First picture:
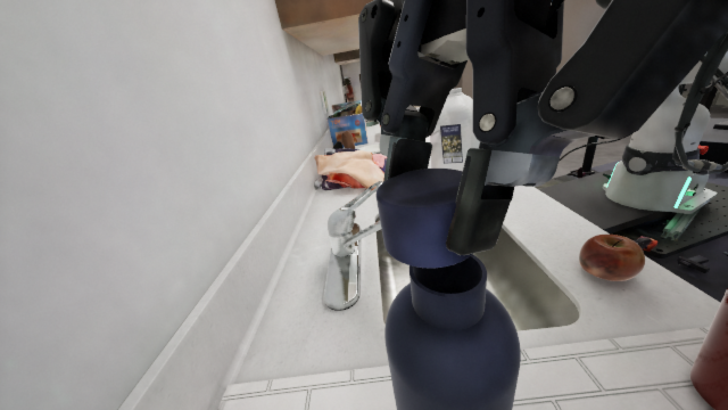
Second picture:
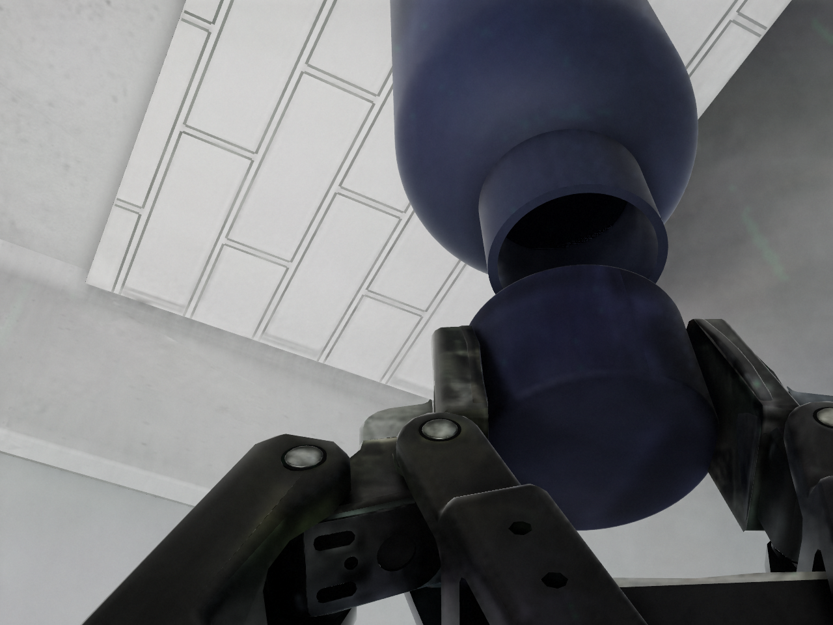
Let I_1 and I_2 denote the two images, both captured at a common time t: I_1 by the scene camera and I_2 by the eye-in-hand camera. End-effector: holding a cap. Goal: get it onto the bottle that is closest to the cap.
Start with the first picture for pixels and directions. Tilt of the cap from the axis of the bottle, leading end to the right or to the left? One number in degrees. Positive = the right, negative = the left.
1.4

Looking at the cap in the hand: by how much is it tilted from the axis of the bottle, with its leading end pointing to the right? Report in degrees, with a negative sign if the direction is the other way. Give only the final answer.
1.4
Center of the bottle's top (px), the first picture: (446, 268)
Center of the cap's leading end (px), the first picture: (429, 238)
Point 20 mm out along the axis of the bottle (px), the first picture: (445, 234)
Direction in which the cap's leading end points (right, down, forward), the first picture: [0.18, 0.89, 0.43]
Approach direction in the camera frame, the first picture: [0.15, 0.89, 0.43]
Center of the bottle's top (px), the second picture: (577, 260)
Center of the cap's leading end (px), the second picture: (570, 348)
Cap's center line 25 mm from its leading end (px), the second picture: (592, 449)
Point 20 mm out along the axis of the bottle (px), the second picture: (595, 326)
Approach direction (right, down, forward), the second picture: [-0.04, -0.65, 0.76]
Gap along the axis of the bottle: 18.9 mm
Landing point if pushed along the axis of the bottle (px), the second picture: (555, 286)
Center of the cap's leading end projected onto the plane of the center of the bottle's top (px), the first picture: (431, 270)
